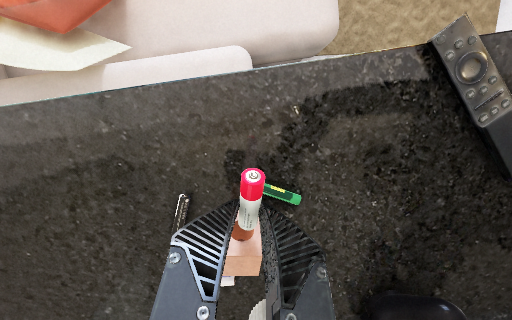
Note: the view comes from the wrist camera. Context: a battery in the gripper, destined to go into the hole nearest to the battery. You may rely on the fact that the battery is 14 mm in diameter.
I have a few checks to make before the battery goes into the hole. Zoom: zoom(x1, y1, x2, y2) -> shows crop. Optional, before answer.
zoom(180, 160, 310, 290)
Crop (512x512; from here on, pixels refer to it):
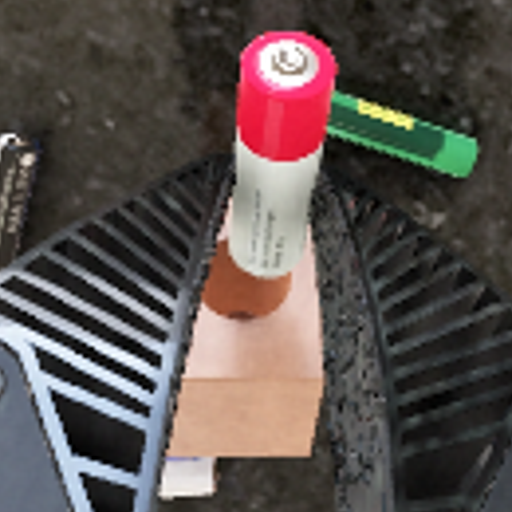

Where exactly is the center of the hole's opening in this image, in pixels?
(243, 276)

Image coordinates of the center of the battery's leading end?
(267, 244)

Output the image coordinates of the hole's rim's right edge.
(291, 280)

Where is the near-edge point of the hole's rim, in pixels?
(239, 321)

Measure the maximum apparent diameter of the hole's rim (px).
97

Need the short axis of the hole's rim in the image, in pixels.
85

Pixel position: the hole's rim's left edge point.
(194, 273)

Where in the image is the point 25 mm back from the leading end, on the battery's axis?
(277, 162)

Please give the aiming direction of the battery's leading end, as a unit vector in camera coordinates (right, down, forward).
[-0.09, 0.73, 0.68]

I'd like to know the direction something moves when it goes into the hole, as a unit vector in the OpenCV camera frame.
[-0.08, 0.76, 0.65]

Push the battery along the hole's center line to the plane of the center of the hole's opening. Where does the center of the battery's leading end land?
(261, 301)

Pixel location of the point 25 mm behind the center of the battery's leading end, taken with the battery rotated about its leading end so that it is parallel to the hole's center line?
(275, 157)

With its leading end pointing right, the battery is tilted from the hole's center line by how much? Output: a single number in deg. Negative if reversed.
-1

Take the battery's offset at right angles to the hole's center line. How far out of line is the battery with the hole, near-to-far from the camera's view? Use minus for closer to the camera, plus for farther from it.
-5.2 mm

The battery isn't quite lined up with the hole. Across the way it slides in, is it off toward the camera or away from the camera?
toward
